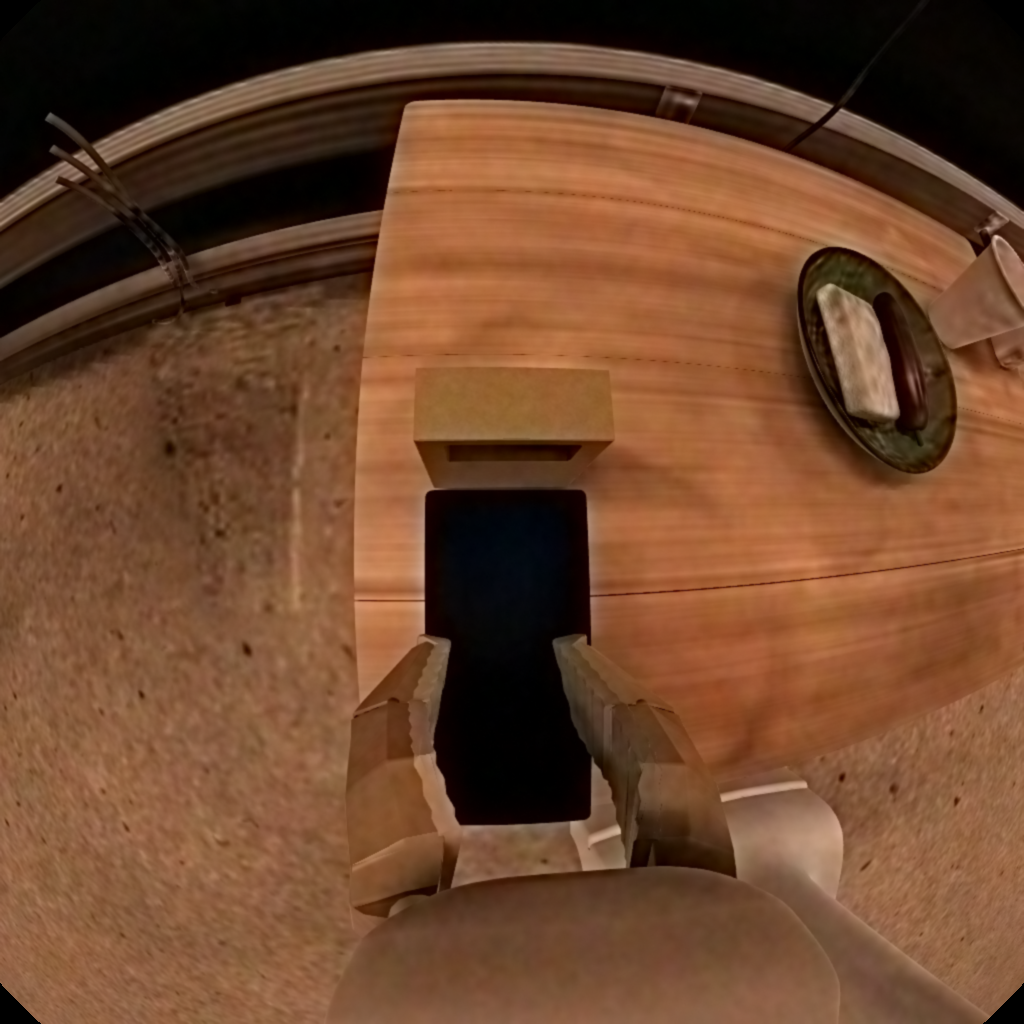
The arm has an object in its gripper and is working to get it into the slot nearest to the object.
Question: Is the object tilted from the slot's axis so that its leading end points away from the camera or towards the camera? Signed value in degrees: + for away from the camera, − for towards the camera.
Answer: 0
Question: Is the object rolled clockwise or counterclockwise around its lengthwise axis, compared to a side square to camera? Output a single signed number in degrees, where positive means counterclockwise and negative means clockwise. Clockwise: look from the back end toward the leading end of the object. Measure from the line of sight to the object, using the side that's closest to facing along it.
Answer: -3
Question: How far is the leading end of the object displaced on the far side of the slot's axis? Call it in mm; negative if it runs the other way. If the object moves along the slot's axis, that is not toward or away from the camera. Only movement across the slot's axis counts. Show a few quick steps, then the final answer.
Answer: Leading end at [504, 495], slot at [511, 453]
Gap along the axis ≈ 23.8 mm
Pushed straight in, it lands at [503, 434]
Its miss has a component of 18.7 px towards the camera
Scale that way ≈ 0.65 px/mm
Offset = 18.7 / 0.65 = 28.8 mm
So: -28.8
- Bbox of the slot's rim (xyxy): [443, 444, 583, 461]
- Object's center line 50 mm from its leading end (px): [506, 628]
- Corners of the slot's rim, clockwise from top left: [443, 445], [583, 444], [569, 461], [447, 461]
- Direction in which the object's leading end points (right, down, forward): [-0.02, -0.99, 0.14]
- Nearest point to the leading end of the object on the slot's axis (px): [512, 505]
